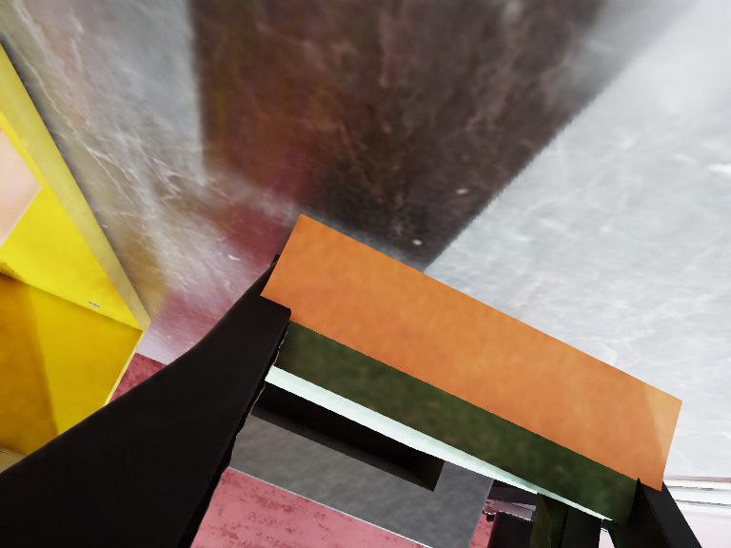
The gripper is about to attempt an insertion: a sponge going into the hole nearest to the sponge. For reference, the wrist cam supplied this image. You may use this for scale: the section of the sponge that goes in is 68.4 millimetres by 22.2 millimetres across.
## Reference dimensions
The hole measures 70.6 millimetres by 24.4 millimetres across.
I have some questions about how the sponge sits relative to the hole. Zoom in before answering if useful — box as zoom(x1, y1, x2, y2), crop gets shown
zoom(90, 128, 510, 548)
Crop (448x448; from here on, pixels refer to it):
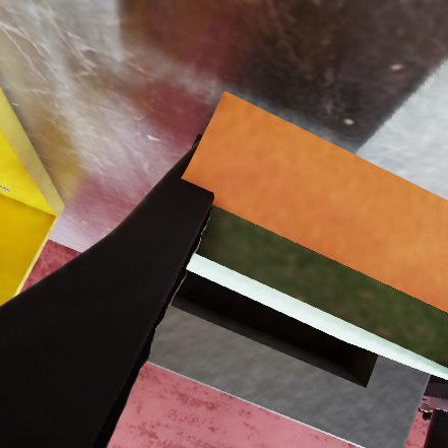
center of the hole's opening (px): (284, 313)
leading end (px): (263, 265)
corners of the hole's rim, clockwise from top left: (201, 236), (392, 318), (366, 387), (169, 306)
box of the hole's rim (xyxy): [169, 236, 392, 387]
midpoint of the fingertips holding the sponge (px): (375, 242)
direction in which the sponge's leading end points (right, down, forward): [-0.23, 0.17, 0.96]
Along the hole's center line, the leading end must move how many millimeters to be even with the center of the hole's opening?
Can't tell exactly from nearly end-on: roughly 3 to 25 mm. A side view would settle it.
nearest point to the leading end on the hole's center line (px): (289, 316)
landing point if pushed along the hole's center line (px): (259, 263)
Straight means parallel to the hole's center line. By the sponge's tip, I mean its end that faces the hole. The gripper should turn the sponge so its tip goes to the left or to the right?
So the tip goes to the right.
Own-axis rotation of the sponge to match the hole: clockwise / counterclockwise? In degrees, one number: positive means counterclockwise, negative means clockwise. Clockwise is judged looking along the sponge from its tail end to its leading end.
1
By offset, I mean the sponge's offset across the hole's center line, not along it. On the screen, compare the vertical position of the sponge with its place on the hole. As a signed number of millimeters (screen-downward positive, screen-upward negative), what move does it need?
+16.1 mm
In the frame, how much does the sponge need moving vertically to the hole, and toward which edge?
16.1 mm, toward the bottom edge
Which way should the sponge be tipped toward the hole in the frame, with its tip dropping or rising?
rising
